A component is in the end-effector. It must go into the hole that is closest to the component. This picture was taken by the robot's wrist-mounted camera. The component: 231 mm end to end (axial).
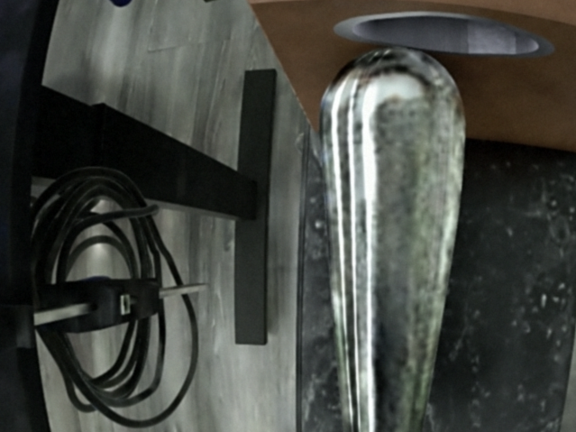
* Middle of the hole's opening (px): [448, 35]
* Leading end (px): [397, 49]
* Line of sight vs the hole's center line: 62 degrees
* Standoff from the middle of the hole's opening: 1 mm
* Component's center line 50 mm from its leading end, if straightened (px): [389, 366]
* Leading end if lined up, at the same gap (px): [448, 39]
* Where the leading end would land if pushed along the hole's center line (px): [397, 45]
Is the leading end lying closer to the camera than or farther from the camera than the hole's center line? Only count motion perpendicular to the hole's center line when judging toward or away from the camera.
Farther
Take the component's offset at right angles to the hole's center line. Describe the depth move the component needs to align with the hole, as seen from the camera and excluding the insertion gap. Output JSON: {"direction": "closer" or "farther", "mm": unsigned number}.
{"direction": "closer", "mm": 4}
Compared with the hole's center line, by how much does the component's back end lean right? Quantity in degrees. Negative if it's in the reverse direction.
-1
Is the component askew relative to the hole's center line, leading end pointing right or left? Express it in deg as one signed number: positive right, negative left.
1
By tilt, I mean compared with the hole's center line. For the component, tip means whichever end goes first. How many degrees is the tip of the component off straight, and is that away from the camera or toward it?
4°, toward the camera
